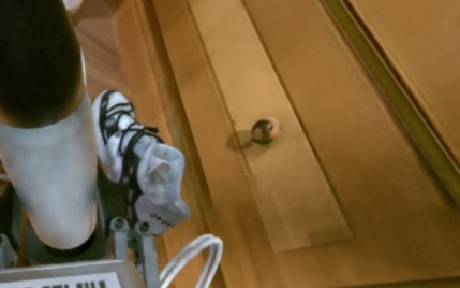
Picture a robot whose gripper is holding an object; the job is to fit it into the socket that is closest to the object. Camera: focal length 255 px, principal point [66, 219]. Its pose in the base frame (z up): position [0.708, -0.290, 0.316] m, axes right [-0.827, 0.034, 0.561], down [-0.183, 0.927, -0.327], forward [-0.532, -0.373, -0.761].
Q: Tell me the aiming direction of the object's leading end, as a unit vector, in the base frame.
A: [-0.63, 0.10, -0.77]
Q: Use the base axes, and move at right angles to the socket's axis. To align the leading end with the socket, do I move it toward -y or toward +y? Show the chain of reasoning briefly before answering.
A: Move to the right ≈ 0.5 mm, along [-0.77, -0.17, 0.61]
Move further from the camera ≈ 5.7 mm, along [0.05, -0.98, -0.20]
y: 0.5 × -0.17 + 5.7 × -0.98 = -5.7 mm
Answer: -y
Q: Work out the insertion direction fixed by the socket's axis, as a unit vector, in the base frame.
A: [-0.63, 0.12, -0.76]
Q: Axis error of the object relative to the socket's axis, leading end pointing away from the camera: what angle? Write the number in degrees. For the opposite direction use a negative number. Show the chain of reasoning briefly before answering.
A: If it were straight, the object would be seen about 29° from end-on
It's seen about 28° from end-on
Its rear end leans 29 - 28 = 1° nearer to the camera, so its leading end points further from the camera
Answer: 1
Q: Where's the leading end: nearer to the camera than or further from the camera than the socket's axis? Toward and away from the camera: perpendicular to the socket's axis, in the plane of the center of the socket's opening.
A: Nearer
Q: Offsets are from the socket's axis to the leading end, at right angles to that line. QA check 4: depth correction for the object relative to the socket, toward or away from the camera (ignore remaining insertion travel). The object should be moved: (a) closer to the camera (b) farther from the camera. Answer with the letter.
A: b
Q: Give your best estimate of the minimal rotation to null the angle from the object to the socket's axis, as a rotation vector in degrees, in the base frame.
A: [1, 0, -1]
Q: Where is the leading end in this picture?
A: [65, 222]
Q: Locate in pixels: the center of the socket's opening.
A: [67, 230]
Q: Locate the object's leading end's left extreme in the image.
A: [35, 228]
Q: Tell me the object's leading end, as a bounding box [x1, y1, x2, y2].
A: [35, 196, 95, 250]
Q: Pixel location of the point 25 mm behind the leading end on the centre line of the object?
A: [62, 207]
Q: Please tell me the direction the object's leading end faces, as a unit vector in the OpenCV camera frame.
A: [0.10, 0.46, 0.88]
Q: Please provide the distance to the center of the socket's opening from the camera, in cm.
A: 25.6 cm
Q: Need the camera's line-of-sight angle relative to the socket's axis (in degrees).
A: 27°
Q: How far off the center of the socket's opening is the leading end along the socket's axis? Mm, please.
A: 29.3 mm
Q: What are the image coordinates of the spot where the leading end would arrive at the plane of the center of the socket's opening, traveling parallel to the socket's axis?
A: [68, 235]
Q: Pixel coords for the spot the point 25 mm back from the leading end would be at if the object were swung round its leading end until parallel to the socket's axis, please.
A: [61, 207]
